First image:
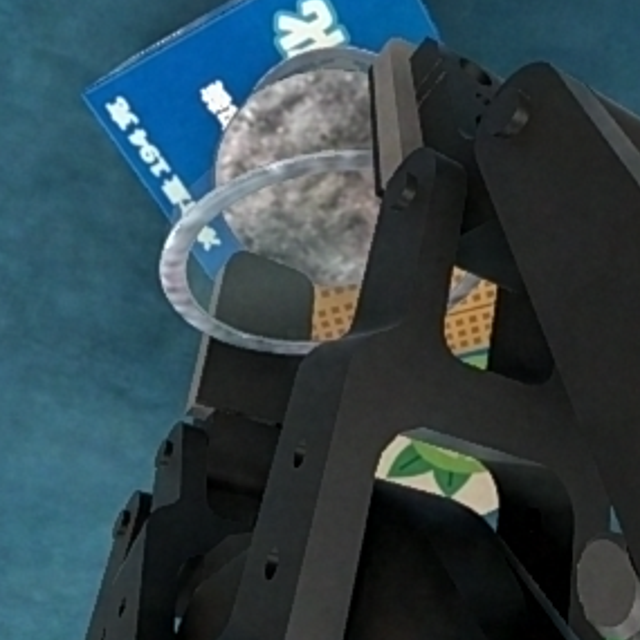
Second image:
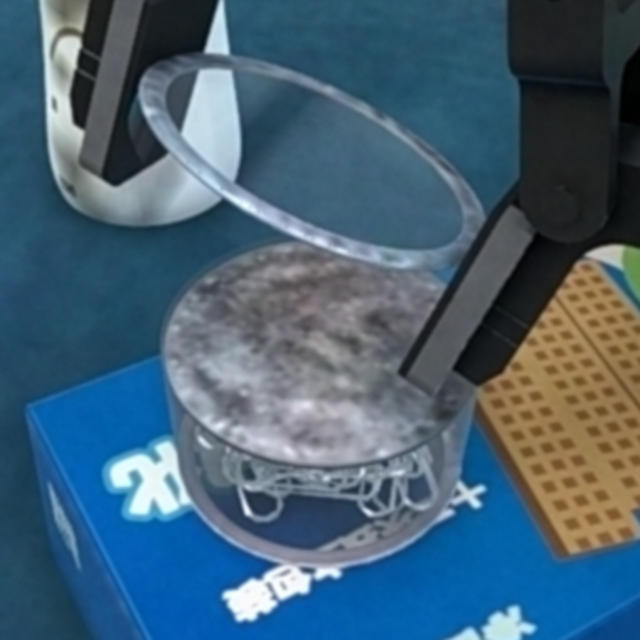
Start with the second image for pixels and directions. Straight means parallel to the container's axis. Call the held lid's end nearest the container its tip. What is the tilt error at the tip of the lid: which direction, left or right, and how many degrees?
Left, 23°
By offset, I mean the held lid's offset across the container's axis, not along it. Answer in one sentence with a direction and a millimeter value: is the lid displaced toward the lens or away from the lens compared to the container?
It is displaced 1 mm away from the lens.
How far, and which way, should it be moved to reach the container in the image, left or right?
4 mm right
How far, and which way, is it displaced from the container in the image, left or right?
4 mm left
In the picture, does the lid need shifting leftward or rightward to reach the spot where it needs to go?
It needs shifting rightward.
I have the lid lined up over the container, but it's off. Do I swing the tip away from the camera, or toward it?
Away from the camera.
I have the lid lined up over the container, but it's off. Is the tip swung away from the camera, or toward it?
Toward the camera.
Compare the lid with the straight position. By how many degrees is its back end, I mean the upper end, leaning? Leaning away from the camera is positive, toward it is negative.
+10°
